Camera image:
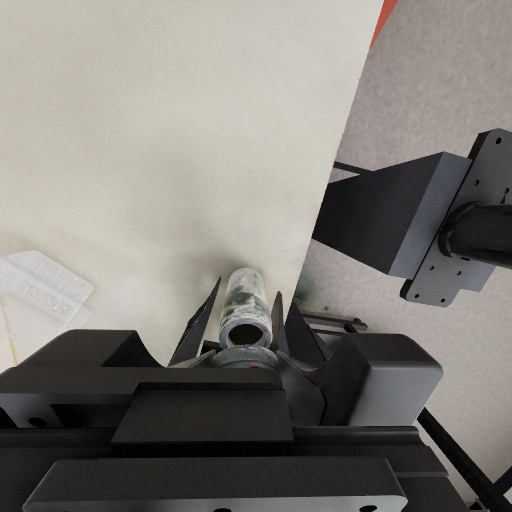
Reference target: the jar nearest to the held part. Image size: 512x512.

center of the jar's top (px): (245, 340)
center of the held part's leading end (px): (244, 364)
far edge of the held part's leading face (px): (244, 380)
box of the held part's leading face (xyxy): [210, 344, 278, 380]
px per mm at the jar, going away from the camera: 1.0
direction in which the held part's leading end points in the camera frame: [-0.06, -0.51, 0.86]
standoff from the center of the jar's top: 15.0 mm
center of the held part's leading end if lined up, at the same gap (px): (245, 355)
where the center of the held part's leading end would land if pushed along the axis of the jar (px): (244, 348)

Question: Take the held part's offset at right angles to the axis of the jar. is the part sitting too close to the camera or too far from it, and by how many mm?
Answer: too far from the camera, 8.9 mm

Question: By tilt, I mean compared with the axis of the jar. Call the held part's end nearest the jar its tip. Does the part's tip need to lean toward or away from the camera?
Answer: It needs to lean away from the camera.

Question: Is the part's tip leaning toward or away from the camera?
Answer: It's leaning toward the camera.

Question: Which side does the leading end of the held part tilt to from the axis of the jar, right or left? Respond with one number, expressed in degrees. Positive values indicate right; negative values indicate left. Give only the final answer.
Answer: -1
